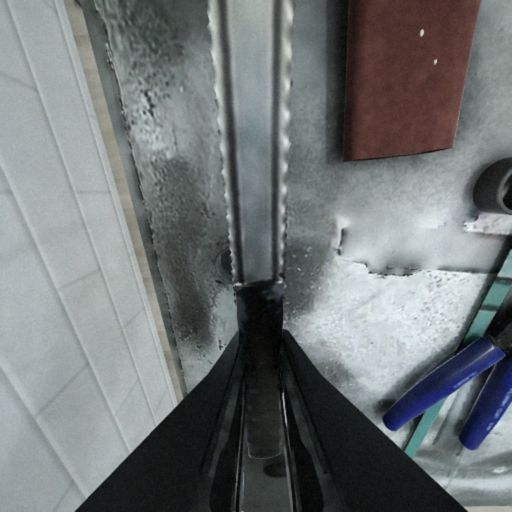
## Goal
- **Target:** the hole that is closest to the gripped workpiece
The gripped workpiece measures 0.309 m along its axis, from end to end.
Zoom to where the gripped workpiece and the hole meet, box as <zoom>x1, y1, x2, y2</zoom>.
<zoom>170, 322, 360, 512</zoom>
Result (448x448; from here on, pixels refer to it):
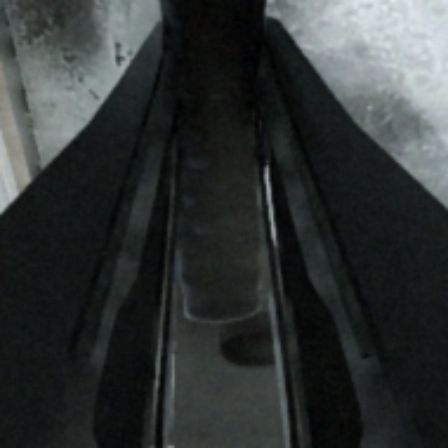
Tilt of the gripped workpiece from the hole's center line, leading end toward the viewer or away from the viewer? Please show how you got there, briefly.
Leading end at (222, 310)
50 mm back along its center line: (219, 203)
If it were straight, that would be at (222, 179)
The difference has a component of 23.3 px toward the viewer
At about 4.54 px/mm, that's 23.3 / 4.54 = 5.1 mm
Its tail end leans asin(5.1 / 50) = 6° that way, so its leading end points away from the viewer
So: Away
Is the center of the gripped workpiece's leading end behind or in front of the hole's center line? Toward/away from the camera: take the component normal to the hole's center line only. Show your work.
Leading end at (222, 310), hole at (262, 337)
Gap along the axis ≈ 19.2 mm
Pushed straight in, it lands at (222, 352)
Its miss has a component of 20.8 px toward the viewer
Scale that way ≈ 4.75 px/mm
Offset = 20.8 / 4.75 = 4.4 mm
So: In front
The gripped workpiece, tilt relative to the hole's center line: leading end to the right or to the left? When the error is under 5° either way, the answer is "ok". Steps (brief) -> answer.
Leading end at (222, 310)
50 mm back along its center line: (219, 203)
If it were straight, that would be at (222, 179)
The difference has a component of 1.3 px to the left
At about 4.35 px/mm, that's 1.3 / 4.35 = 0.3 mm
Its tail end leans asin(0.3 / 50) = 0° that way
So: ok
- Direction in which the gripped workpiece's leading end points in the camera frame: [0.03, 0.91, 0.41]
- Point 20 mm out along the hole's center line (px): (264, 294)
